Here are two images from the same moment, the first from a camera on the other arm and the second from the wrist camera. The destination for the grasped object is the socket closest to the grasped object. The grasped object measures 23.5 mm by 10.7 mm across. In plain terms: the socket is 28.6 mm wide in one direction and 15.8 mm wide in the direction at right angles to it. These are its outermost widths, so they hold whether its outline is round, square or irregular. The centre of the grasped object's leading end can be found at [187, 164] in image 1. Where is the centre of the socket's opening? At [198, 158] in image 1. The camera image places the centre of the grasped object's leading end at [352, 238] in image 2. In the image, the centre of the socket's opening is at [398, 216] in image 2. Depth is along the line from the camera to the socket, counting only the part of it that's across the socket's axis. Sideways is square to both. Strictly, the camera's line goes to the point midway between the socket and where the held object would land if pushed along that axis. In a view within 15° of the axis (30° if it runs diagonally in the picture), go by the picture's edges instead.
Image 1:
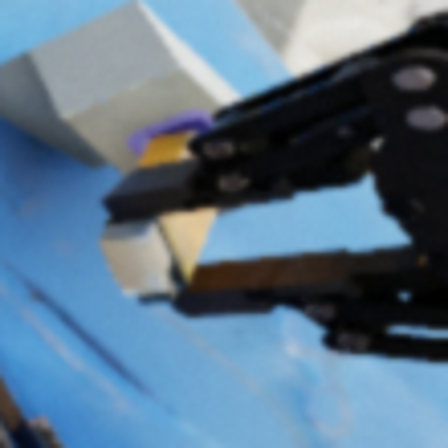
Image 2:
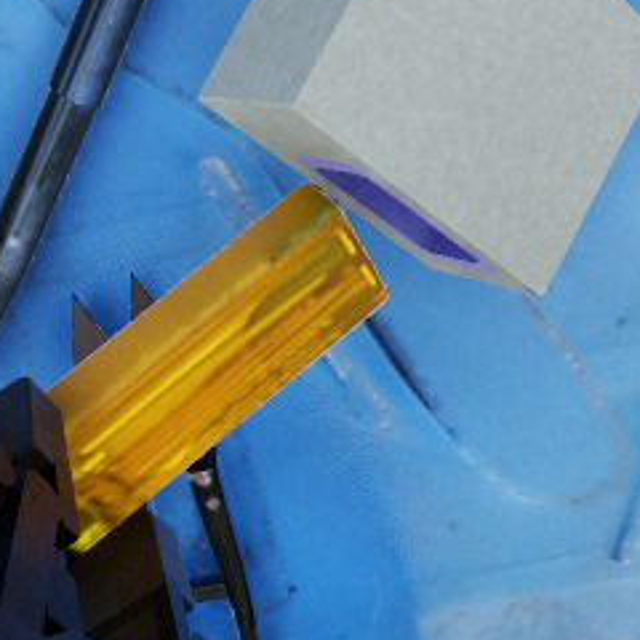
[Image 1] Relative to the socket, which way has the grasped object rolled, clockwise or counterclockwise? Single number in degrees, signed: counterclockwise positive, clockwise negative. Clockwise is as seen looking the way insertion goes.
-13

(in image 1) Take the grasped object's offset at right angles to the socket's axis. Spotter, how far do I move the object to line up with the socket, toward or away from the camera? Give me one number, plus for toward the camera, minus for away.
-4 mm

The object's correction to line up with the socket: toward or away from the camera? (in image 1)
Away

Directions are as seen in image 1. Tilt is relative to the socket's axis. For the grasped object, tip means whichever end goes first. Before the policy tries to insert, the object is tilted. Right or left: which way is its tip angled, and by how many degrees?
Right, 14 degrees

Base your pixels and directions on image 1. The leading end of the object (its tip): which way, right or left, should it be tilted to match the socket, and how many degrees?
Left, 14°

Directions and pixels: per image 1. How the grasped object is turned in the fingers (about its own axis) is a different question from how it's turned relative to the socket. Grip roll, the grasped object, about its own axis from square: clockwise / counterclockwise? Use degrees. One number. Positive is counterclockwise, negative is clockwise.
-8

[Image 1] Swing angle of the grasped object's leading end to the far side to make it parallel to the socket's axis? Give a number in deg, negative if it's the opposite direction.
-17

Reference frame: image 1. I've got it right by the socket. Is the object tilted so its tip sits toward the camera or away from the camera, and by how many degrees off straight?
Tip away from the camera, 17°

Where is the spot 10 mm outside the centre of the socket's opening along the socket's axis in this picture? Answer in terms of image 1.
[208, 176]

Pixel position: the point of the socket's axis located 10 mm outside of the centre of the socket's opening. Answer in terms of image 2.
[369, 270]

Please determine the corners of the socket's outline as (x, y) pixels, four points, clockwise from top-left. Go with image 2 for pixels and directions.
[310, 166], [364, 174], [485, 265], [428, 252]

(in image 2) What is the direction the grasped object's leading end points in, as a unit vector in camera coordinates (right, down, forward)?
[0.76, -0.63, 0.14]

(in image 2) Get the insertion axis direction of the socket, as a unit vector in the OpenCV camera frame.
[0.47, -0.87, 0.12]

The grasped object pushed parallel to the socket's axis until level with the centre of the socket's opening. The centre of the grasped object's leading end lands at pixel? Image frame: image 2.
[372, 201]

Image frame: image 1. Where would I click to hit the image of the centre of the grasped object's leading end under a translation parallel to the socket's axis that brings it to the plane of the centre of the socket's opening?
[180, 152]

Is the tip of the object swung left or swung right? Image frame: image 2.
It's swung right.

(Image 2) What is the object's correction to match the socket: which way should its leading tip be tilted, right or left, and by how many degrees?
Left, 22 degrees
